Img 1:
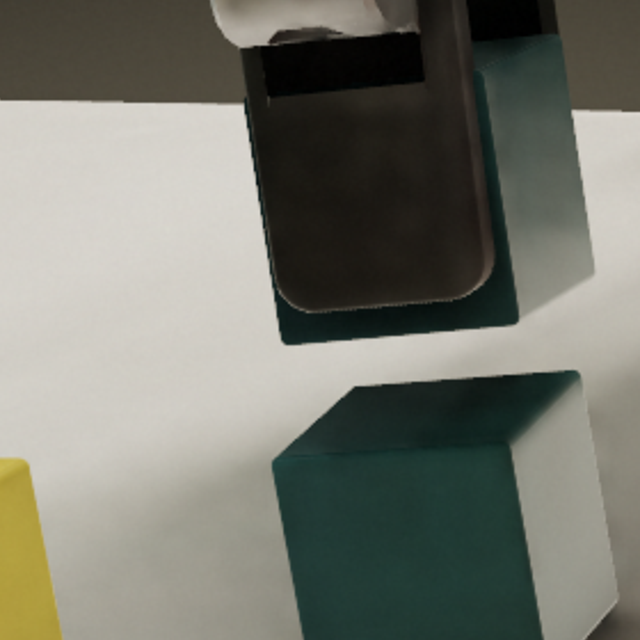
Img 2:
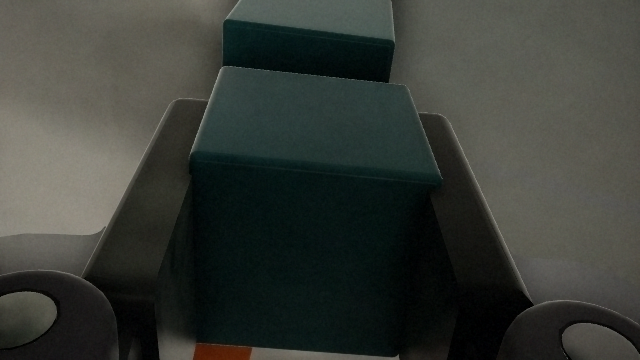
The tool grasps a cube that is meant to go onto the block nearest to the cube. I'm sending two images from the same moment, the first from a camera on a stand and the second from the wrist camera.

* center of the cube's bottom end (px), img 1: (441, 312)
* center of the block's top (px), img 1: (426, 412)
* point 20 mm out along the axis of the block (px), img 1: (393, 223)
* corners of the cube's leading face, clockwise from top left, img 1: (278, 348), (368, 299), (599, 277), (518, 327)
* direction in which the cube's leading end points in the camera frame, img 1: [0.15, 0.97, 0.16]
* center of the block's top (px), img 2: (301, 110)
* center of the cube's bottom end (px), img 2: (305, 157)
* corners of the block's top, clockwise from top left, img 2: (220, 18), (397, 41), (371, 191), (217, 171)
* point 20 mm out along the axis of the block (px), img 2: (284, 175)
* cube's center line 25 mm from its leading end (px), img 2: (304, 266)
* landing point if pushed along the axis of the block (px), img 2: (311, 127)
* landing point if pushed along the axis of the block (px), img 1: (457, 405)
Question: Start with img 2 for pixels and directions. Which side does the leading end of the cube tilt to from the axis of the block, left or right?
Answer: left
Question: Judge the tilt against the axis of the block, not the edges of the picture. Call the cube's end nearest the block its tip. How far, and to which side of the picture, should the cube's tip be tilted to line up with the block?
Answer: 5° to the right
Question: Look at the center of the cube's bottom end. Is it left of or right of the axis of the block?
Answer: right
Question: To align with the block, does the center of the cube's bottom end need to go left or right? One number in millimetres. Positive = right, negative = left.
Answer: -2
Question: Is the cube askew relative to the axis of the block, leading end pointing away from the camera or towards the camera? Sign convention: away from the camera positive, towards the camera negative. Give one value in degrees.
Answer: +1
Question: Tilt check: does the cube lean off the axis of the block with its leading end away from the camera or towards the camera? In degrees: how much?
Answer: away, 1 degree
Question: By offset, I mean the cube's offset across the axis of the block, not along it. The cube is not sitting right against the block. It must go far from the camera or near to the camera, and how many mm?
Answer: Near to the camera, by 2 mm.
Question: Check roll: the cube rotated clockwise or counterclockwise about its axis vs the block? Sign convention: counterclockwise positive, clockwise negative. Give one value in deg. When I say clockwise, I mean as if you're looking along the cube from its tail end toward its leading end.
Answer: -1
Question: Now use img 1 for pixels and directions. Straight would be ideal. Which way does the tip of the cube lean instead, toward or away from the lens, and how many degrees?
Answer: Toward the lens, 5°
